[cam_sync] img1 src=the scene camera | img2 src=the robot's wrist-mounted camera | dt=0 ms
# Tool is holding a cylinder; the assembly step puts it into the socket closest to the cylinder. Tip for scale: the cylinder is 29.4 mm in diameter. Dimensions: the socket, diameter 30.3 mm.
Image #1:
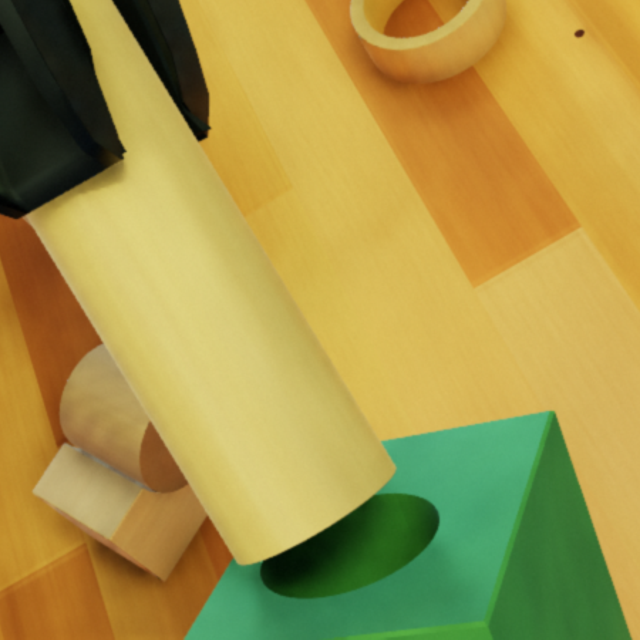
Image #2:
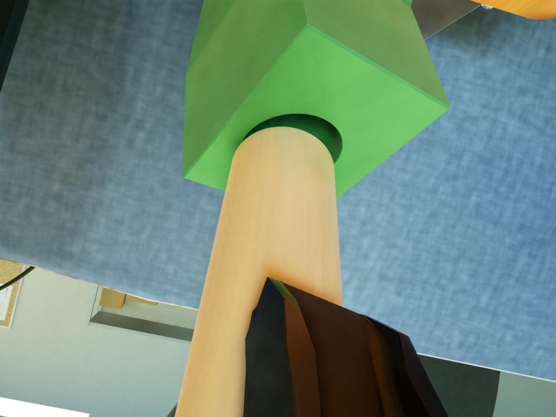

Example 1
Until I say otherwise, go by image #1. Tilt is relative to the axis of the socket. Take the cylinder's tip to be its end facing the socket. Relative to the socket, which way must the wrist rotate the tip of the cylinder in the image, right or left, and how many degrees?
Left, 10 degrees
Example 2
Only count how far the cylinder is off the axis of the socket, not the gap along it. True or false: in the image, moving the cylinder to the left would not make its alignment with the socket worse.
False
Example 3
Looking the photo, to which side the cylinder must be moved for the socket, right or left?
Right
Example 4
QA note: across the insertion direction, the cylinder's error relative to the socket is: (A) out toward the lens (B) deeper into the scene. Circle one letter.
A
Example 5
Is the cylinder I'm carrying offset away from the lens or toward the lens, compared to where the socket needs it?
It's offset toward the lens.
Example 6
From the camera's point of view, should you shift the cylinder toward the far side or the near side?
The far side
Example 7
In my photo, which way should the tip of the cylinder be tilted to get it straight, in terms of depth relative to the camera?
Away from the camera
